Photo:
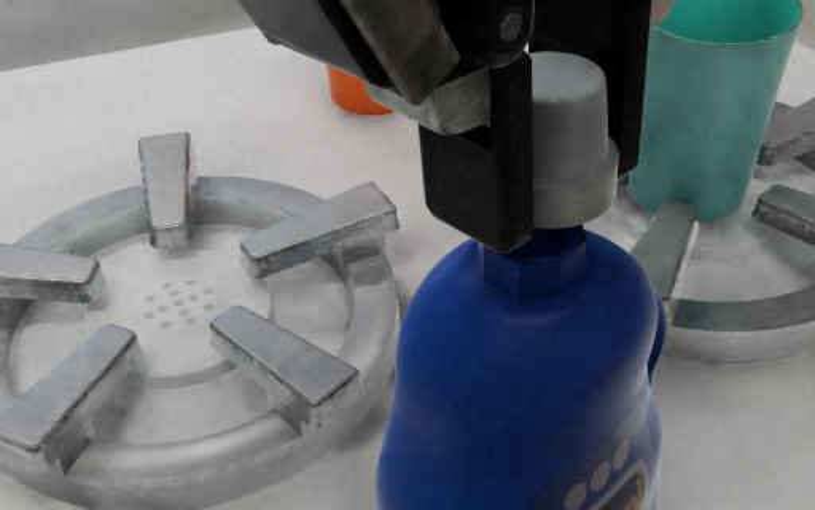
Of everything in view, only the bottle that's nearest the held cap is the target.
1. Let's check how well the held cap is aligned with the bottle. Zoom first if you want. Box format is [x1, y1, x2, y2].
[440, 90, 700, 350]
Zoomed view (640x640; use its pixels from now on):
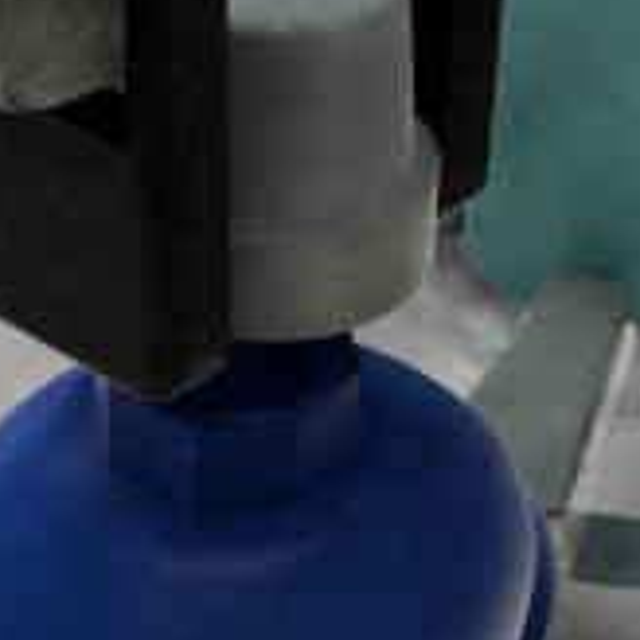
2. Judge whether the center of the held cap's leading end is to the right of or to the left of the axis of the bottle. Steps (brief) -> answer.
Leading end at (262, 251), bottle at (227, 343)
Gap along the axis ≈ 3.9 mm
Pushed straight on, it lands at (260, 292)
Its miss has a component of 29.9 px to the right
Scale that way ≈ 13.55 px/mm
Offset = 29.9 / 13.55 = 2.2 mm
So: Right
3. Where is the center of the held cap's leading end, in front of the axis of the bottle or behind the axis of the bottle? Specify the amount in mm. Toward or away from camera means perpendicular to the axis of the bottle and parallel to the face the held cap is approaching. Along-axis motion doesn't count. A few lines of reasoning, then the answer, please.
Leading end at (262, 251), bottle at (227, 343)
Gap along the axis ≈ 3.9 mm
Pushed straight on, it lands at (260, 292)
Its miss has a component of 52.0 px away from the viewer
Scale that way ≈ 8.42 px/mm
Offset = 52.0 / 8.42 = 6.2 mm
So: Behind, 6.2 mm
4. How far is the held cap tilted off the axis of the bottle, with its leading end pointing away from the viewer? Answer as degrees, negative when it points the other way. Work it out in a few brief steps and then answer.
If it were straight, the held cap would be seen about 53° from end-on
It's seen about 58° from end-on
Its rear end leans 58 - 53 = 5° away from the viewer, so its leading end points toward the viewer
So: -5
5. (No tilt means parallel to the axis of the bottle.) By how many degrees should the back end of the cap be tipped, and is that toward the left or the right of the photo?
2°, toward the right.
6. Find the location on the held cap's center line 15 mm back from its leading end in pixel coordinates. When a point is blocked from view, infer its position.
(267, 72)
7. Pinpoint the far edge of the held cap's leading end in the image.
(267, 166)
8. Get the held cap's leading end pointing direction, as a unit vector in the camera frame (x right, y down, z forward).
[0.04, 0.82, 0.57]
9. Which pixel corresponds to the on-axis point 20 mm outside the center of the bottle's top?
(238, 118)
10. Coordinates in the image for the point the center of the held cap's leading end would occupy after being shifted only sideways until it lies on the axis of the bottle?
(229, 301)
